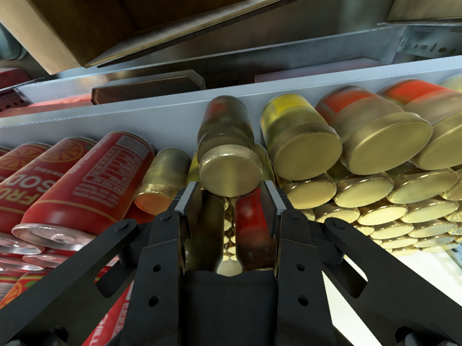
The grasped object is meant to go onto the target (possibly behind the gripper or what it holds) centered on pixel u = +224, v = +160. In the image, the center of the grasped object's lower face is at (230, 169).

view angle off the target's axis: 41 degrees
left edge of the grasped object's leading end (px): (199, 169)
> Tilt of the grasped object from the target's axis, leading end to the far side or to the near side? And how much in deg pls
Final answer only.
0 degrees
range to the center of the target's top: 11.5 cm
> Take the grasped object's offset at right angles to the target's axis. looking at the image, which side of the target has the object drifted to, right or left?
right
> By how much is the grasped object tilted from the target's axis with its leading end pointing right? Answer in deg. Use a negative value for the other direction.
0
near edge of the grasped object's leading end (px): (231, 143)
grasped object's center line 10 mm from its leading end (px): (230, 178)
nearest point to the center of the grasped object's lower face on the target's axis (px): (224, 160)
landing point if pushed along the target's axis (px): (230, 169)
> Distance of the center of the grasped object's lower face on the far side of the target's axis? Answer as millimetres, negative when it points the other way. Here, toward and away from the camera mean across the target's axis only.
10
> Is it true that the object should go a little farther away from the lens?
No
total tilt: 0 degrees
